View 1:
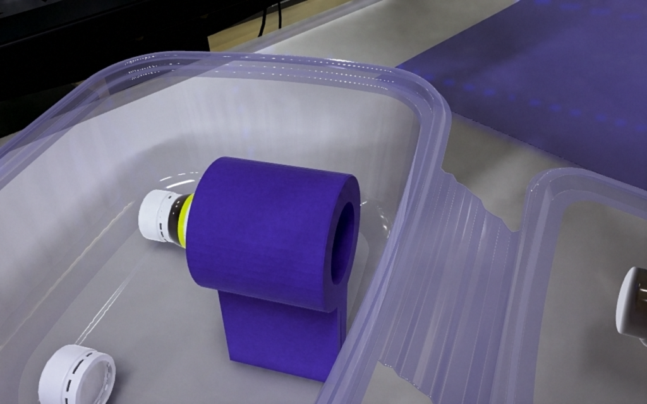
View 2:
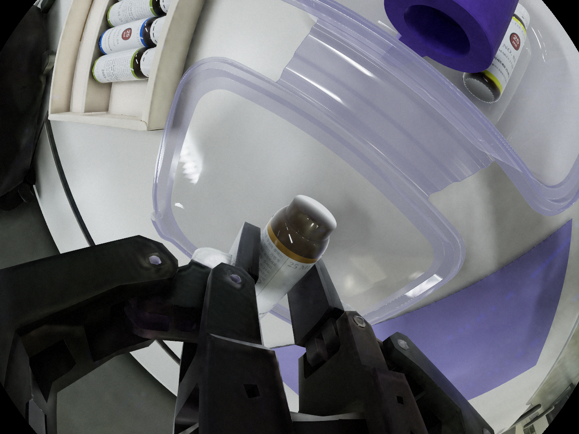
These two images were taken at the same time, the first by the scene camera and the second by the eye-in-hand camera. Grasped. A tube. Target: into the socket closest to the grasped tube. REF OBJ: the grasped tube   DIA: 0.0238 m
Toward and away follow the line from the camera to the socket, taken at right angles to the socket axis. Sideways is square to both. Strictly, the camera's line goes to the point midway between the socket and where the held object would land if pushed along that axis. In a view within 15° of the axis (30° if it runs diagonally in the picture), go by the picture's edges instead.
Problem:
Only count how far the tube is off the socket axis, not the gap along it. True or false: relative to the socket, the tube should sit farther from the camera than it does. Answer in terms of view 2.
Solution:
False
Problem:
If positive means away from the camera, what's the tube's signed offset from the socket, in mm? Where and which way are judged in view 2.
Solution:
+3.2 mm
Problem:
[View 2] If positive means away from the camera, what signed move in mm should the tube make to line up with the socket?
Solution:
-3.2 mm
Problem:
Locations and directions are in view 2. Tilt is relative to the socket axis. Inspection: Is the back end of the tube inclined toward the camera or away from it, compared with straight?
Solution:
The back end is inclined 5° away from the camera.
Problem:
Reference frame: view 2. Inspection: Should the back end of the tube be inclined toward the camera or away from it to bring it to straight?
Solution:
The back end should be inclined 5° toward the camera.
